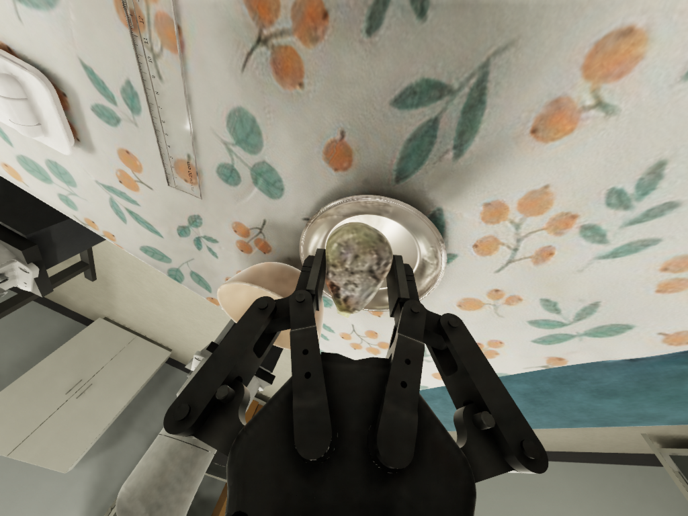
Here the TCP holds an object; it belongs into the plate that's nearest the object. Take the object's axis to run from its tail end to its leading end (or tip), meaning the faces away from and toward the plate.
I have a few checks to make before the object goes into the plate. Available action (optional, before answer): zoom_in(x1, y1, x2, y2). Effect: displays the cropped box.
zoom_in(190, 20, 540, 370)
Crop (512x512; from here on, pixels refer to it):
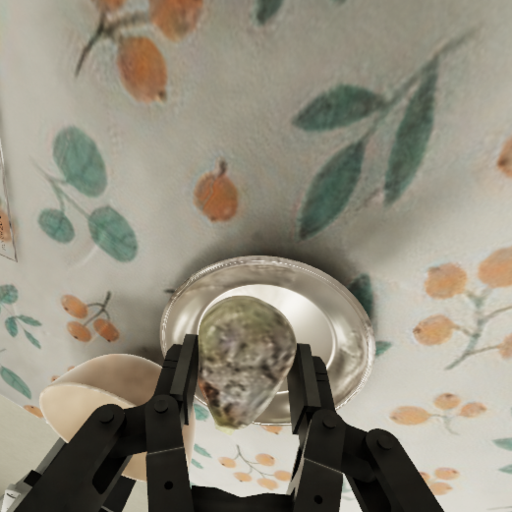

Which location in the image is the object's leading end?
(243, 365)

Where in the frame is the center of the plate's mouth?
(259, 359)

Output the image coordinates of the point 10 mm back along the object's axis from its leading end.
(243, 379)

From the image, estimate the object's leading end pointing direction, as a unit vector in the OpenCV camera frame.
[0.06, -0.61, 0.79]

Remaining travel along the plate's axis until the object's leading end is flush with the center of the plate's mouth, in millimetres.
41.5 mm

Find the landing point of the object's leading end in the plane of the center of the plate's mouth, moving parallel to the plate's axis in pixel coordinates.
(254, 321)

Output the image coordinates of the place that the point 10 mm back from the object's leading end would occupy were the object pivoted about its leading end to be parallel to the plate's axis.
(240, 379)

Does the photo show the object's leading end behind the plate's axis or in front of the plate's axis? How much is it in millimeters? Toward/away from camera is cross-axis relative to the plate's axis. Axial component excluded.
28.8 mm in front

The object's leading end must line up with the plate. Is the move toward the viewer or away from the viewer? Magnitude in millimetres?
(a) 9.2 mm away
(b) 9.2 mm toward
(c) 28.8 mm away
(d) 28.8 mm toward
c

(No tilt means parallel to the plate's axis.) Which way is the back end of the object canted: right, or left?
It's canted right.

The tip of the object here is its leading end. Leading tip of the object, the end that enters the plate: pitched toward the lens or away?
Away

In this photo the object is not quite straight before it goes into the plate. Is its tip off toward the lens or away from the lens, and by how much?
Away from the lens, 2°
